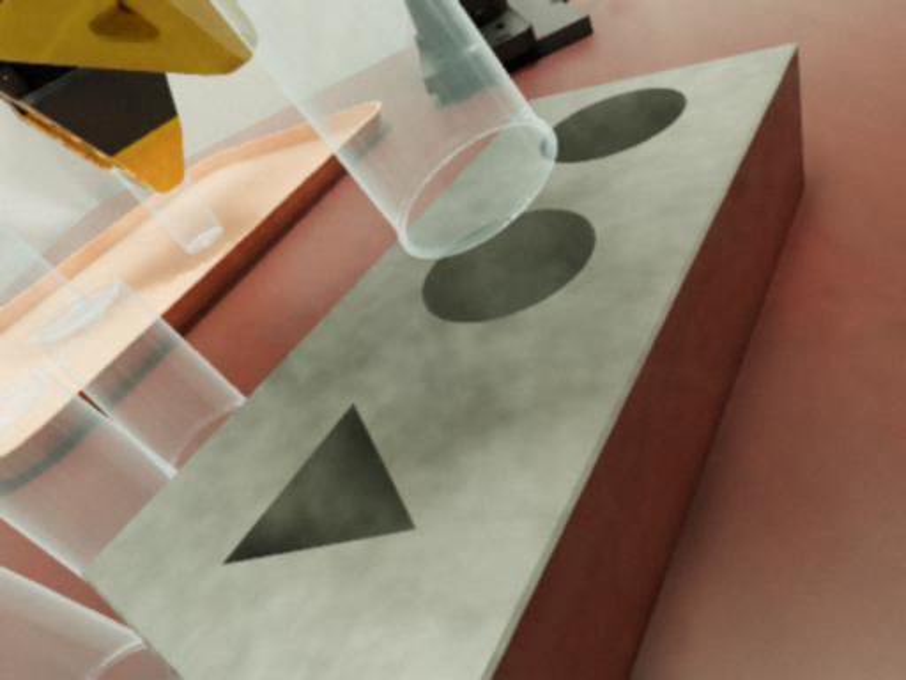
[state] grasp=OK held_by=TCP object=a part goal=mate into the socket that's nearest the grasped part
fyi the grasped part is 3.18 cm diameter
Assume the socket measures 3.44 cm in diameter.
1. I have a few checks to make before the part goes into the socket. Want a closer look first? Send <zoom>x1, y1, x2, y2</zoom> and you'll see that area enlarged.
<zoom>250, 0, 760, 510</zoom>
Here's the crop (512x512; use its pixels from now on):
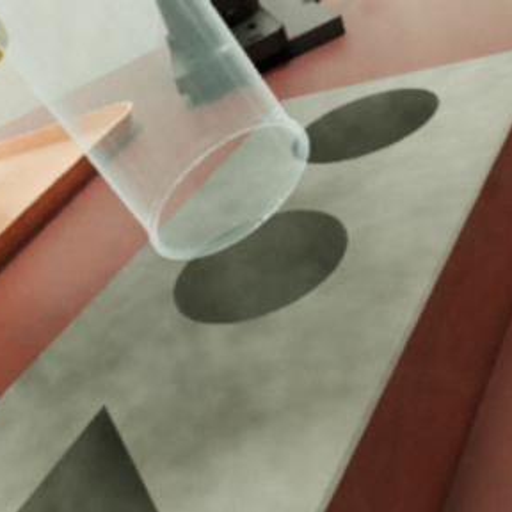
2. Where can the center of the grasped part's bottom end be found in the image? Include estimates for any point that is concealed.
(226, 189)
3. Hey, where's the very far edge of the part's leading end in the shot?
(207, 152)
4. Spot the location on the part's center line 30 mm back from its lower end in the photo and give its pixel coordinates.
(110, 35)
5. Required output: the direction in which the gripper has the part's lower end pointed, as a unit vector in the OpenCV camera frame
[0.56, 0.55, 0.62]
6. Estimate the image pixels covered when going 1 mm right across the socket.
5.4
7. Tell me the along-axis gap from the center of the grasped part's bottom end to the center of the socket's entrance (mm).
15.5 mm
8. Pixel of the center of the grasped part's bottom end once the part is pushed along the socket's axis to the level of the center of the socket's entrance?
(256, 261)
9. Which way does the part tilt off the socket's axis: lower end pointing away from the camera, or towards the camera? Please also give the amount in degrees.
away, 7 degrees
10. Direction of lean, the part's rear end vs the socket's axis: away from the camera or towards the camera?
towards
